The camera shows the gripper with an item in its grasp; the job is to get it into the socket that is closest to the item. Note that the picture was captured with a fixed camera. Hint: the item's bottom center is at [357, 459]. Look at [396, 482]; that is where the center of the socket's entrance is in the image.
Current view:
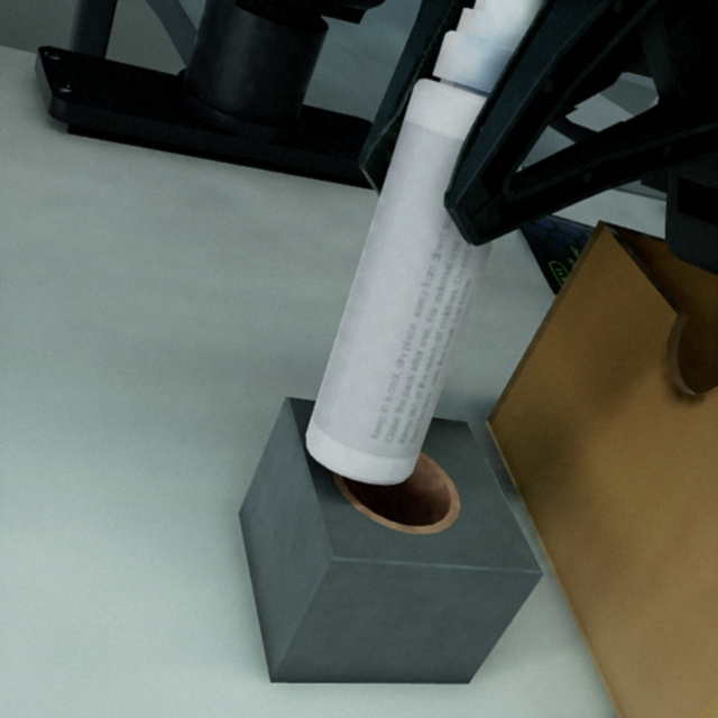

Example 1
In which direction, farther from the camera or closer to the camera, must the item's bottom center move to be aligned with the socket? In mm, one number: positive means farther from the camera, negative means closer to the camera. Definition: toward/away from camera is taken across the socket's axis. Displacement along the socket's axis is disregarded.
6

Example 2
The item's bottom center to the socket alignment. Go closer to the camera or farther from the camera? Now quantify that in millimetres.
6 mm farther

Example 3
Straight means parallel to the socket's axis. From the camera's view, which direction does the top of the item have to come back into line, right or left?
Right

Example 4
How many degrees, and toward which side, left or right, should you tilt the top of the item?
7 degrees, right

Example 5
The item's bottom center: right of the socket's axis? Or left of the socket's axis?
left

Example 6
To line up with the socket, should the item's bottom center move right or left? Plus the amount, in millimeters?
11 mm right

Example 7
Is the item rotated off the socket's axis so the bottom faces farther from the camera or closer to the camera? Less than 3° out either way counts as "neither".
closer

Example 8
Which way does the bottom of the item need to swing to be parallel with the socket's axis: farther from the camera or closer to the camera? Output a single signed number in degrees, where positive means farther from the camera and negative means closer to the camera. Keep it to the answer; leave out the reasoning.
13

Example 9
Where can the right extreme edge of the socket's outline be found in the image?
[450, 509]

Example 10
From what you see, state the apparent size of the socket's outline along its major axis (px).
120

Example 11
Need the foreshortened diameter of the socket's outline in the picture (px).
71

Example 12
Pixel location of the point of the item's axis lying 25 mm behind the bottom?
[388, 366]

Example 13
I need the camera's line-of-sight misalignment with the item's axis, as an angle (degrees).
67

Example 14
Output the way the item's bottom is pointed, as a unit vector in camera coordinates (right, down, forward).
[-0.29, 0.91, 0.30]

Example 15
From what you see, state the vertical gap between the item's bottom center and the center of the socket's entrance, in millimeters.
5

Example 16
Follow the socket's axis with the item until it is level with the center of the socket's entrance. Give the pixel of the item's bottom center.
[349, 475]

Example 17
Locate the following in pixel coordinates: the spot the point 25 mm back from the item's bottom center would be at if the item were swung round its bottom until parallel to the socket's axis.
[395, 380]
